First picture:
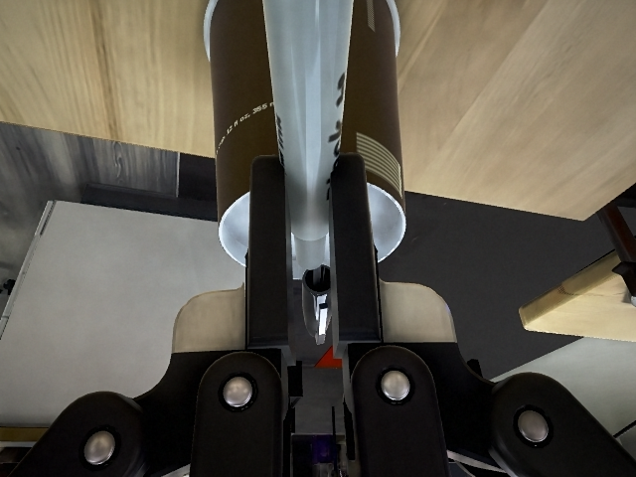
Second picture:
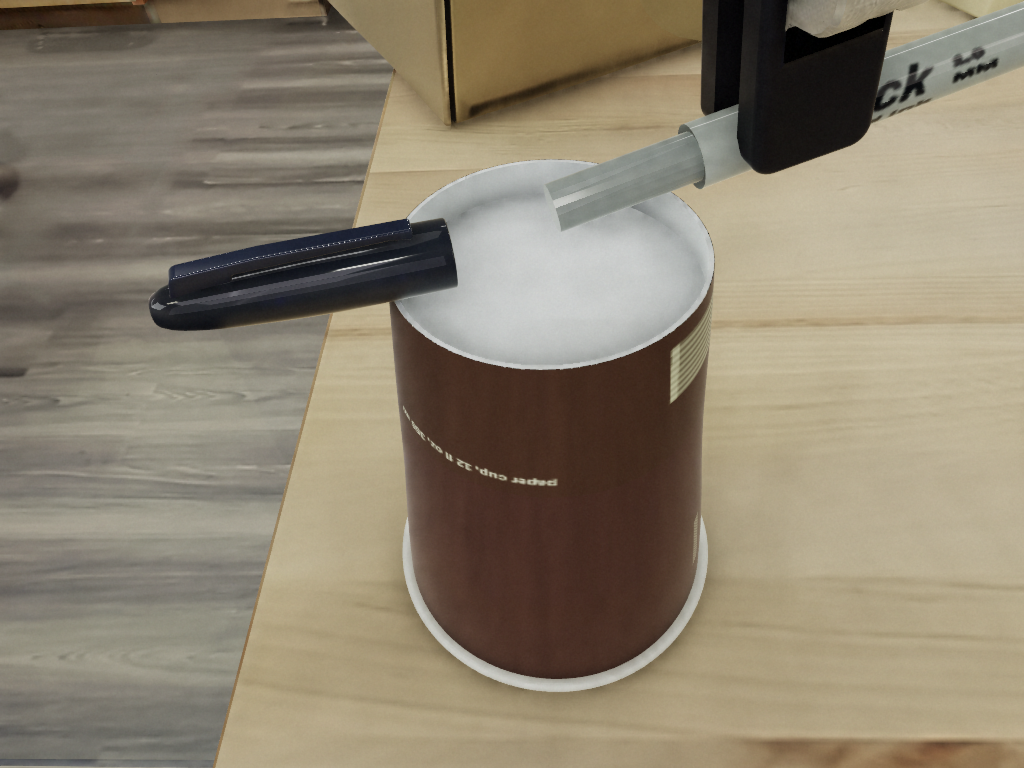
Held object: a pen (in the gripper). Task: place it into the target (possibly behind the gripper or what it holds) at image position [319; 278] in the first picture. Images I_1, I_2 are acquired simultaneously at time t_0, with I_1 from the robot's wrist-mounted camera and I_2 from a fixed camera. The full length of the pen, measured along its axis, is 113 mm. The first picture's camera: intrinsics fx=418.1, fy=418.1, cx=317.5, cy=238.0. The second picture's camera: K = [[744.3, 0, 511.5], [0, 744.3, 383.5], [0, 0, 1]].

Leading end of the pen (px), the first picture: (310, 256)
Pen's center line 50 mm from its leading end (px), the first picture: (309, 169)
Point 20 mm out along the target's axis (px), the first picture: (321, 248)
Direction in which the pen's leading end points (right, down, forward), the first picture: [-0.01, 0.39, 0.92]
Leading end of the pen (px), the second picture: (552, 208)
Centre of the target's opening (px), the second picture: (450, 252)
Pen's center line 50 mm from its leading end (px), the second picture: (813, 111)
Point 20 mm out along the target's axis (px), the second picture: (560, 230)
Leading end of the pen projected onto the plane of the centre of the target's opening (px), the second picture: (445, 229)
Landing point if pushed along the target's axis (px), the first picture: (309, 285)
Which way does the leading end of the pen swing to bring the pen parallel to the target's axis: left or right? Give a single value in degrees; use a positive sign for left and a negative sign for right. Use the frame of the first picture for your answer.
0
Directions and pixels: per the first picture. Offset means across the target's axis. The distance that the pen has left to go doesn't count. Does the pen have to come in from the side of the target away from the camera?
No
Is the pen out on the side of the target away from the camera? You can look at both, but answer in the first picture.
No
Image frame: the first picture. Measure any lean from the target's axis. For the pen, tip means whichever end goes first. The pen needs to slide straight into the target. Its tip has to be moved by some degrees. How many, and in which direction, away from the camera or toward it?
11 degrees, toward the camera.
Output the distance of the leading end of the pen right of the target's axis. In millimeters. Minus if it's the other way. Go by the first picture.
-3
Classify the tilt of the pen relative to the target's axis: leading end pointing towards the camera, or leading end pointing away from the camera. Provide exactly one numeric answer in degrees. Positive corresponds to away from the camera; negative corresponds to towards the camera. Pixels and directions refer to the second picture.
5
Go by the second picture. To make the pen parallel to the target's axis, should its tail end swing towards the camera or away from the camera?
Away
